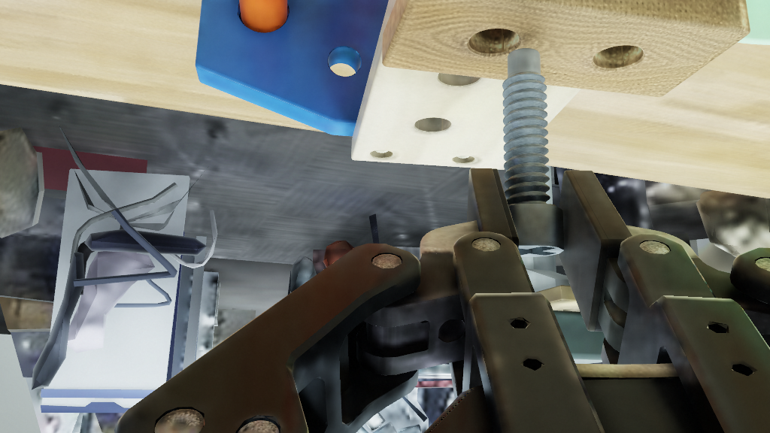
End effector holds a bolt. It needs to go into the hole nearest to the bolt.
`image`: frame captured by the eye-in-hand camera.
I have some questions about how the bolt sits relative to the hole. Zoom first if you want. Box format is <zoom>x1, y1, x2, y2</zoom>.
<zoom>400, 0, 650, 250</zoom>
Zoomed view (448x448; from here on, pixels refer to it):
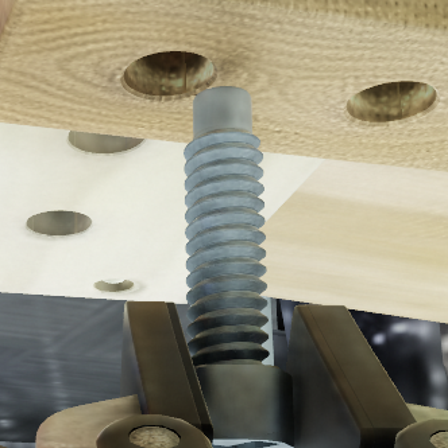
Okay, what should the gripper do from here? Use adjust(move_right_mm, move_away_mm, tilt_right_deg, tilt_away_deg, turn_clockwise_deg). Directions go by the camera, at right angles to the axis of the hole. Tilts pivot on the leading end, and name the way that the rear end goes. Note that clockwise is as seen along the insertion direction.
adjust(-7.5, 0.5, 1, -3, 0)
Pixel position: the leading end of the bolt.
(221, 97)
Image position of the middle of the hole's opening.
(168, 76)
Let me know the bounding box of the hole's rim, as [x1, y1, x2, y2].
[123, 53, 213, 98]
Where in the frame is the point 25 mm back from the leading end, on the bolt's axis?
(225, 260)
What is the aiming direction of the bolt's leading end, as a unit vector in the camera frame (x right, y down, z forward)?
[0.02, -0.98, 0.21]
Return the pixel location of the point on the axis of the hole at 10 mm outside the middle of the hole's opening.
(170, 137)
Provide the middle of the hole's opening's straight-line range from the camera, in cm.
18.8 cm
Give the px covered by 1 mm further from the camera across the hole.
3.4
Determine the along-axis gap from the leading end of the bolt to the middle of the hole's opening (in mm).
4 mm
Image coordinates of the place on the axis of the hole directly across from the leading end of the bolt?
(169, 103)
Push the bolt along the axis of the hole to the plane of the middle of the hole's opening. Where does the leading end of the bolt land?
(220, 70)
